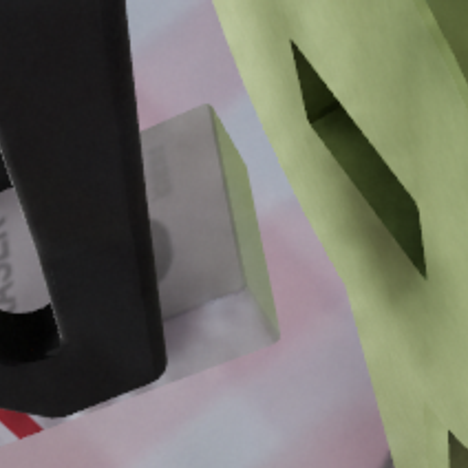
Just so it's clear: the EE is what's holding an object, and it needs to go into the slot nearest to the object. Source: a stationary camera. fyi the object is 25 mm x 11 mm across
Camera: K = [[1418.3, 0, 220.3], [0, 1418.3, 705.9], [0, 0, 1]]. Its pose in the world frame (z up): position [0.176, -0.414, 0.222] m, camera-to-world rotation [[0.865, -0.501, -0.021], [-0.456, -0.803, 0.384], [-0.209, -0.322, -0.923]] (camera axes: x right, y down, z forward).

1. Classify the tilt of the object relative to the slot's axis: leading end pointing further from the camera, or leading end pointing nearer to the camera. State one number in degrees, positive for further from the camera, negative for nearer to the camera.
-20
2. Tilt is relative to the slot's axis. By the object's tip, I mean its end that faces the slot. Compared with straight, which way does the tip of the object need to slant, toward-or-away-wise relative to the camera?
Away from the camera
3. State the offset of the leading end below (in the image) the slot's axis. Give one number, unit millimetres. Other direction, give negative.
-0.5
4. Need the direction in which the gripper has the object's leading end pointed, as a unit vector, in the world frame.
[0.93, -0.32, 0.17]
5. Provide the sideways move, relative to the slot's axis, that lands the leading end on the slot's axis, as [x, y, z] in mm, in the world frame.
[0.0, 0.0, -0.8]
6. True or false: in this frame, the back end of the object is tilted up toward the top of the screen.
True
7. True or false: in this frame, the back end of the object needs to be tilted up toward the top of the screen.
False
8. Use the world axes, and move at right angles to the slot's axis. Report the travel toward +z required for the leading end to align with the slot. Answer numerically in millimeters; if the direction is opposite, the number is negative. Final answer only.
-0.8
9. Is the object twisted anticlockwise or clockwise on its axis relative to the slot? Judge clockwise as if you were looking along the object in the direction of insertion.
anticlockwise
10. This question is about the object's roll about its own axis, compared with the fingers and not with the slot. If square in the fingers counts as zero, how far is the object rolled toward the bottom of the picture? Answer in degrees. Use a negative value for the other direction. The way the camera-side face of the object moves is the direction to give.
-1
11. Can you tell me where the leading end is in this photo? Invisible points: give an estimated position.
(246, 220)
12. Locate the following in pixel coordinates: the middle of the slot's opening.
(358, 160)
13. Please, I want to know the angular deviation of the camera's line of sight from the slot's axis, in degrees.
76°
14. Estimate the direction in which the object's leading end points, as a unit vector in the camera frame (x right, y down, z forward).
[0.92, -0.27, -0.30]
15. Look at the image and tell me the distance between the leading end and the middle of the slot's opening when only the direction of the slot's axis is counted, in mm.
13.7 mm
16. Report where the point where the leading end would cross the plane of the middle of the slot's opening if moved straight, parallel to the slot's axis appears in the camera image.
(357, 155)
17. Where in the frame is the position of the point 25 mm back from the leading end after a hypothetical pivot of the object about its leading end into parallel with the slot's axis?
(45, 339)
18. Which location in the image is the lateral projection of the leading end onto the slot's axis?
(248, 225)
